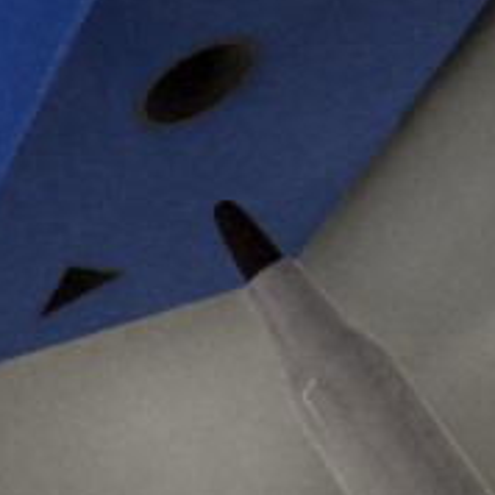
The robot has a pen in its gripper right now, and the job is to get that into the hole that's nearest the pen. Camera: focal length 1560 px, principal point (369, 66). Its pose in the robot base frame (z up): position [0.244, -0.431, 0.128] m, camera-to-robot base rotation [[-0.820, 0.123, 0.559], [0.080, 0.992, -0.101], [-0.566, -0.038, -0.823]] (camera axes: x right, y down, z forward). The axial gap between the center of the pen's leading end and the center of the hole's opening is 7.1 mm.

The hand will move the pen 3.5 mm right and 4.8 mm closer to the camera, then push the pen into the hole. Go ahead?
Not yet. Swing the pen's rear end 4° closer to the camera, pivoting on its leading end. Then make that move, and guide it straight in.
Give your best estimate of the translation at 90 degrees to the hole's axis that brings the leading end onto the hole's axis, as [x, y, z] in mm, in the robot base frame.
[-4.5, -3.1, 2.1]
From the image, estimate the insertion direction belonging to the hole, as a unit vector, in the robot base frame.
[0.57, -0.82, 0.00]
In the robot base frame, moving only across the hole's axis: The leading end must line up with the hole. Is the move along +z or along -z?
+z
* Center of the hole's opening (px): (198, 84)
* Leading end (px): (219, 203)
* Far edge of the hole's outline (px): (211, 106)
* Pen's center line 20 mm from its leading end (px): (368, 421)
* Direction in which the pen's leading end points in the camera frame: [-0.57, -0.75, 0.34]
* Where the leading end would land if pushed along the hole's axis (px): (174, 131)
